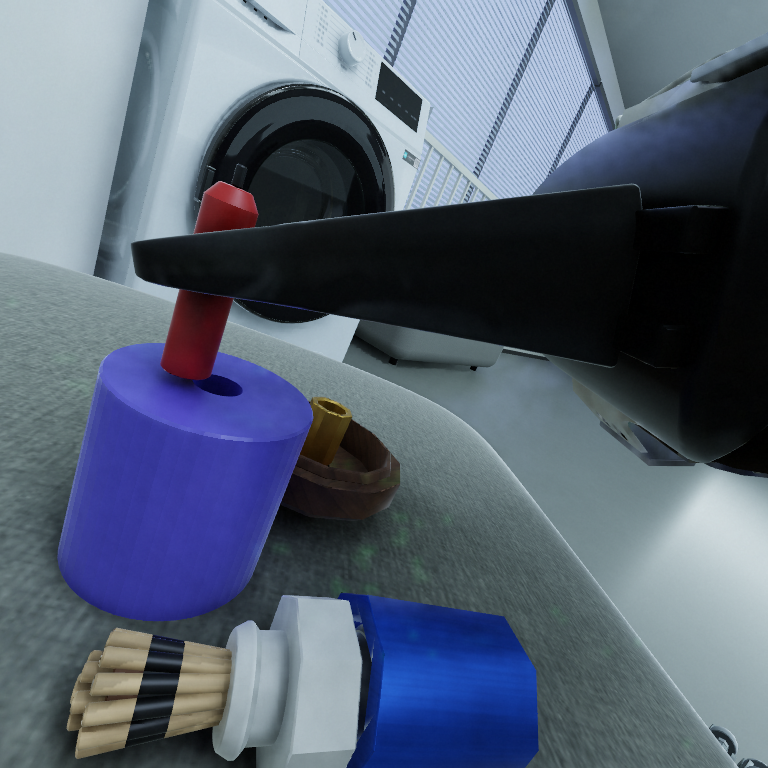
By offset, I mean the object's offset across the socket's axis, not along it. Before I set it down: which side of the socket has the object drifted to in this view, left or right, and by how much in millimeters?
Left, 7.1 millimeters
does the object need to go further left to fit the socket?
no
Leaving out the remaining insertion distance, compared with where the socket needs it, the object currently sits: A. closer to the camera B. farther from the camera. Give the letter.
A
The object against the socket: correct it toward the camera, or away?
away
